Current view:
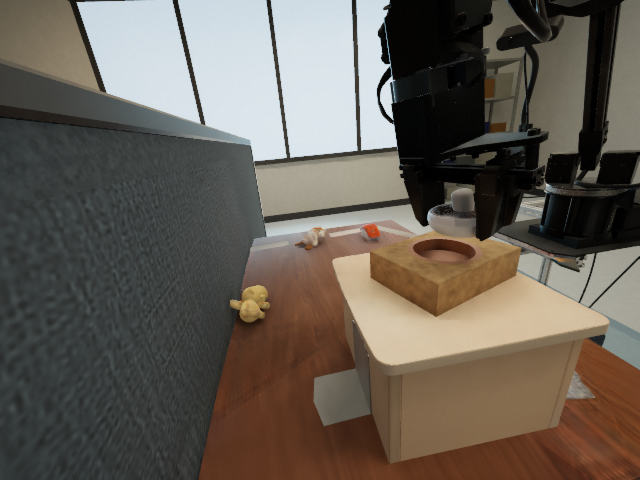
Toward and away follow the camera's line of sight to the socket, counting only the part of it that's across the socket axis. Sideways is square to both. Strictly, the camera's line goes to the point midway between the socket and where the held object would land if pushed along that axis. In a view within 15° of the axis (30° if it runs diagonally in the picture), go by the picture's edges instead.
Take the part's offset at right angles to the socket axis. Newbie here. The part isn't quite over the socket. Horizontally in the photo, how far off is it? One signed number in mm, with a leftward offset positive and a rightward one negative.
-11 mm
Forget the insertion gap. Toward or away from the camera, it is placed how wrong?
Too much toward the camera
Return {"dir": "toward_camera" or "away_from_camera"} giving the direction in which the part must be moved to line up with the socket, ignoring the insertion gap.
{"dir": "away_from_camera"}
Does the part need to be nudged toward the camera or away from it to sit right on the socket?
Away from it
